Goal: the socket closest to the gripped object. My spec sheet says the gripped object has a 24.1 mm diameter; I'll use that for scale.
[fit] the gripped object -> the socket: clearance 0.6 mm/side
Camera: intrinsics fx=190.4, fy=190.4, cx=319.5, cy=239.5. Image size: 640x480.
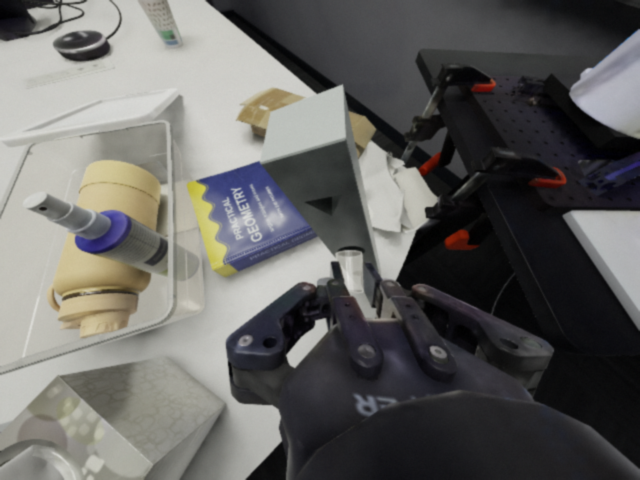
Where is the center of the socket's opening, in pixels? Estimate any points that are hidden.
(351,251)
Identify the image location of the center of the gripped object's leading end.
(348,253)
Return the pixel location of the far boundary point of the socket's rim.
(351,256)
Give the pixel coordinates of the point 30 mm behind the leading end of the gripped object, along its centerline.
(350,287)
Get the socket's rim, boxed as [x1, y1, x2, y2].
[337, 246, 365, 256]
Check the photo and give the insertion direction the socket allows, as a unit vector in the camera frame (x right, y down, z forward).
[0.02, -0.90, 0.43]
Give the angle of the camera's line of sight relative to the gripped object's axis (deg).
75 degrees
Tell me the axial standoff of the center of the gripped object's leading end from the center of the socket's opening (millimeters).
2.0 mm
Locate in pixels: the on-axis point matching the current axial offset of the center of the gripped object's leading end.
(351,253)
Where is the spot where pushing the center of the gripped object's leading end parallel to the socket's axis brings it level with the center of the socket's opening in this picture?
(348,251)
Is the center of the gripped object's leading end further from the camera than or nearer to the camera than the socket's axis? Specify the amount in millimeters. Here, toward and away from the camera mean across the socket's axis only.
Unclear from this view: probably between 9.0 mm nearer and 2.0 mm further. A closer look or another angle would help.
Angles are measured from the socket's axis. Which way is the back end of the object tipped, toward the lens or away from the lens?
Away from the lens
